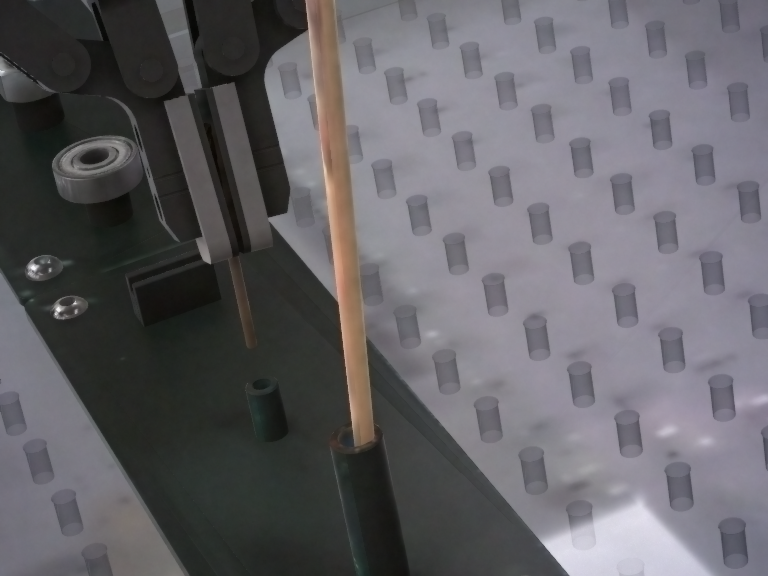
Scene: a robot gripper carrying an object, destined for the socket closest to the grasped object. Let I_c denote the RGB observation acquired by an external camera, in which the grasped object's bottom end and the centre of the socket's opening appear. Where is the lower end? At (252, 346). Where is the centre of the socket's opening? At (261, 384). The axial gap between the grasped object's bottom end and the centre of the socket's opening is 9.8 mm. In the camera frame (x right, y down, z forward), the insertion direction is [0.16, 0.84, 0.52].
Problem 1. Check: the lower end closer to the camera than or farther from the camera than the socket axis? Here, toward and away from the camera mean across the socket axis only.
Farther
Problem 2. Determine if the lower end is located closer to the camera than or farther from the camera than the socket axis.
Farther
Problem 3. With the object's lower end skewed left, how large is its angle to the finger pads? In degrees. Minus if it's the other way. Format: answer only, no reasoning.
0
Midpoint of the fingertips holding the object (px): (229, 220)
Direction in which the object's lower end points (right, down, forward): [0.15, 0.84, 0.53]
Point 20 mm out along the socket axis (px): (245, 313)
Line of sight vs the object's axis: 57°
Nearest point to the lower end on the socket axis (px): (254, 349)
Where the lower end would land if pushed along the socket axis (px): (259, 380)
